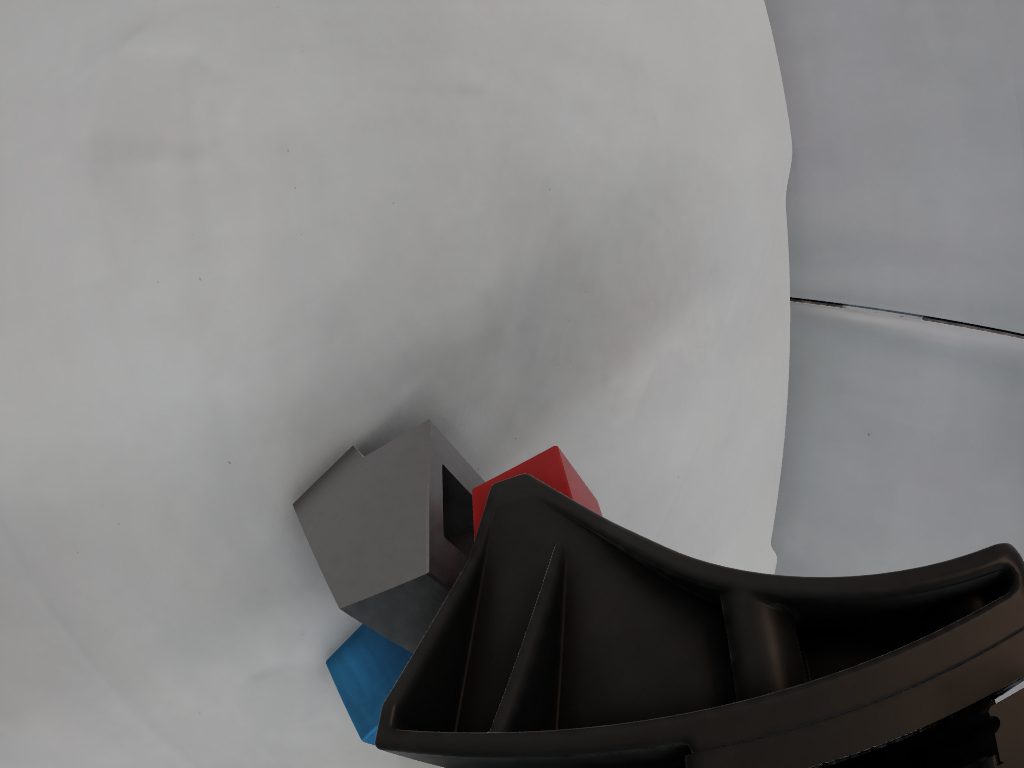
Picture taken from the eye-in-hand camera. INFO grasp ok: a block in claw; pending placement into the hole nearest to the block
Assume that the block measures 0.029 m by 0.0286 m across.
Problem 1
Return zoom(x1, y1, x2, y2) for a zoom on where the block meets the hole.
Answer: zoom(340, 310, 670, 640)
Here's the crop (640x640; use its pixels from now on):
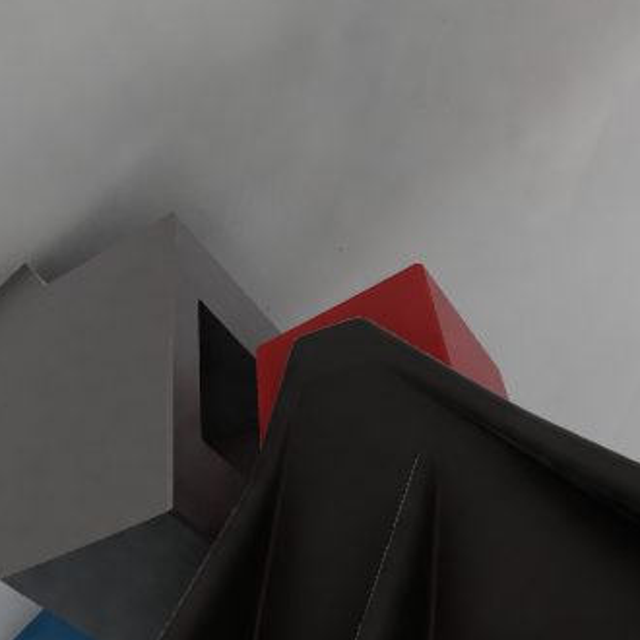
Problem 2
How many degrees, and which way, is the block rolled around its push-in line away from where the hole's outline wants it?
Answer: 2° clockwise.
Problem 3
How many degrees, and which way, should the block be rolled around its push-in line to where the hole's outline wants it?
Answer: 2° counterclockwise.
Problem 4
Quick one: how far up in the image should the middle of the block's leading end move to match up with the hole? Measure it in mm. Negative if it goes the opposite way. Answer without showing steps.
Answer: 10.0
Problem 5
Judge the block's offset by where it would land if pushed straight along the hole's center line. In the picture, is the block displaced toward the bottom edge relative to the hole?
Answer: Yes
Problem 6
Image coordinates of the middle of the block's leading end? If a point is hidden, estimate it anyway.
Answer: (309, 463)
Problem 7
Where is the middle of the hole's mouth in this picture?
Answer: (254, 417)
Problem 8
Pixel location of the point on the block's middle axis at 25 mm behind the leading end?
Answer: (453, 393)
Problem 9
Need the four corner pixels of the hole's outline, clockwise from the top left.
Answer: (198, 297), (296, 400), (314, 537), (201, 440)
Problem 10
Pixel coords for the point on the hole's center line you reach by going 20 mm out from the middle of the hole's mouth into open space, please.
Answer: (367, 362)
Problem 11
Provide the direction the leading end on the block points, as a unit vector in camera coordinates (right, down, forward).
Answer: [-0.85, 0.50, 0.19]
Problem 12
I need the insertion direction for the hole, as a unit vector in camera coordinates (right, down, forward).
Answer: [-0.86, 0.49, 0.17]
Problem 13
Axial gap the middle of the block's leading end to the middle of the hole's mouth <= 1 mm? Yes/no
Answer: no
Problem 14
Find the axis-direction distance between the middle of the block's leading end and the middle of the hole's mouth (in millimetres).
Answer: 4.4 mm
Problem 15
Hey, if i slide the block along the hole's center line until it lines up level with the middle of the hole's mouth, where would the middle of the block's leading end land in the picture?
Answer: (285, 474)
